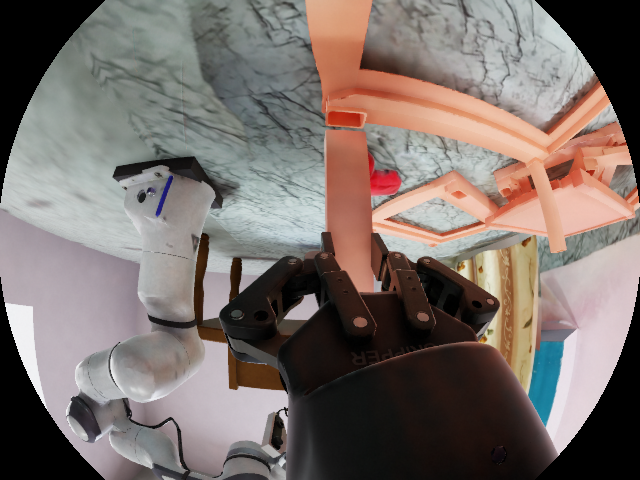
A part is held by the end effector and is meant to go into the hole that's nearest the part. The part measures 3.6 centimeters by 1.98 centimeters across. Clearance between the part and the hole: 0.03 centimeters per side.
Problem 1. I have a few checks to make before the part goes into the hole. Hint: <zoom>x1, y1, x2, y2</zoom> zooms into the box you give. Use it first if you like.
<zoom>230, 60, 440, 270</zoom>
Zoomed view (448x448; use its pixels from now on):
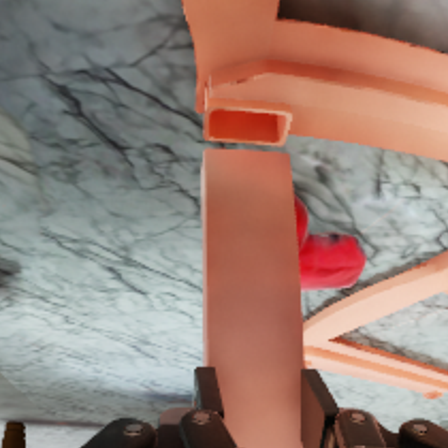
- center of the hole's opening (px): [247, 126]
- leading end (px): [244, 162]
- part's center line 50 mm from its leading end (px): [249, 269]
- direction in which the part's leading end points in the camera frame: [0.00, -0.99, 0.12]
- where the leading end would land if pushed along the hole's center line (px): [242, 115]
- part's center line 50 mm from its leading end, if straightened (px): [248, 261]

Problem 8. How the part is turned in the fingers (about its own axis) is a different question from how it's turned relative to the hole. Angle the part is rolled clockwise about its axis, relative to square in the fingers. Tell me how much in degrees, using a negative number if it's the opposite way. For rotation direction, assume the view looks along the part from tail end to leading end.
0

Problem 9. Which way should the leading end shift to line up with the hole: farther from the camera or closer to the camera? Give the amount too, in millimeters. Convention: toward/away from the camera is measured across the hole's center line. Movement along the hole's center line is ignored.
farther, 7.3 mm

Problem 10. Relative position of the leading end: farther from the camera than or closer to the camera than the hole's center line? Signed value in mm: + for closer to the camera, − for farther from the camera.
7.3

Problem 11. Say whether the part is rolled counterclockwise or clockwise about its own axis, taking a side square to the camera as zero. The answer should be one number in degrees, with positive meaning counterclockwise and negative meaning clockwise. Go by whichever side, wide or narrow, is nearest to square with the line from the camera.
-10

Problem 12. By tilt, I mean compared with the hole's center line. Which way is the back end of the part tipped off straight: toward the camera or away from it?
The back end is tipped away from the camera.

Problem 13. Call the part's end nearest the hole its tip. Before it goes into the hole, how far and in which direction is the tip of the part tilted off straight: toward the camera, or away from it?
9° toward the camera
